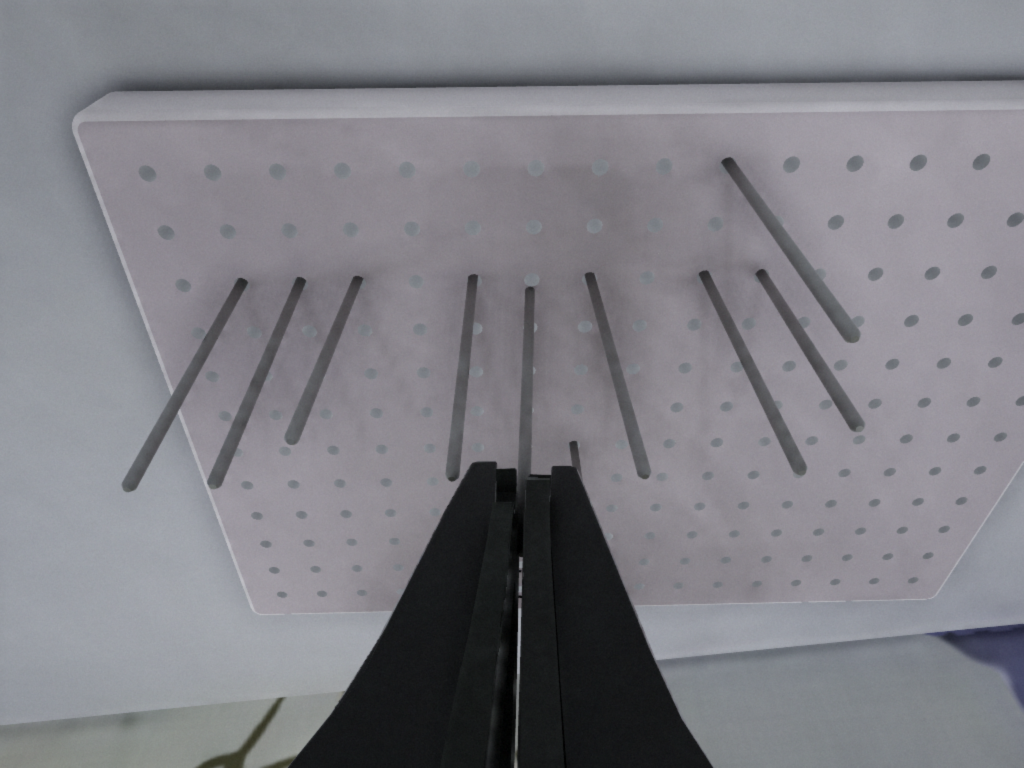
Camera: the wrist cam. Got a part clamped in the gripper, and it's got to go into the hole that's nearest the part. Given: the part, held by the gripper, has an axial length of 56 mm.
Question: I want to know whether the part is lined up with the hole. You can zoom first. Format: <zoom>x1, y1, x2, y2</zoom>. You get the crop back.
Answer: <zoom>460, 240, 610, 390</zoom>
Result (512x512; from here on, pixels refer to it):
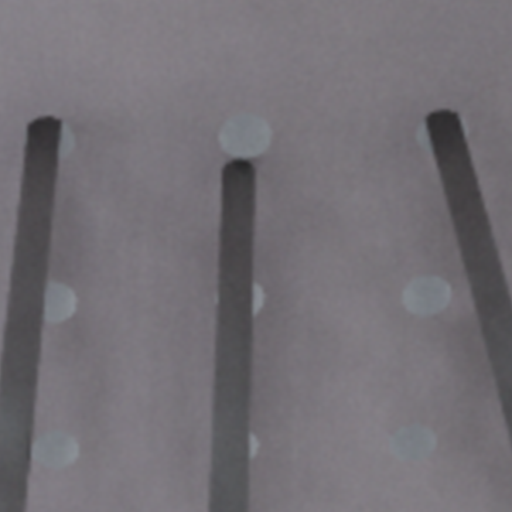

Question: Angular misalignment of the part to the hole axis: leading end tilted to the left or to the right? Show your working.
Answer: Leading end at [238, 167]
20 mm back along its center line: [231, 407]
If it were straight, that would be at [258, 399]
The difference has a component of 27.8 px to the left
At about 22.8 px/mm, that's 27.8 / 22.8 = 1.2 mm
Its back end leans asin(1.2 / 20) = 3° that way, so its leading end points to the right
So: right

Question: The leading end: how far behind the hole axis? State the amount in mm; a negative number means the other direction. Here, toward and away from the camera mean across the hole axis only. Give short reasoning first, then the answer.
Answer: Leading end at [238, 167], hole at [245, 135]
Gap along the axis ≈ 0.4 mm
Pushed straight in, it lands at [238, 163]
Its miss has a component of 26.9 px away from the viewer
Scale that way ≈ 17.36 px/mm
Offset = 26.9 / 17.36 = 1.5 mm
So: 1.5

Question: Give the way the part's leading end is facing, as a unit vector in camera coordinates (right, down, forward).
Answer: [0.04, -0.63, 0.77]
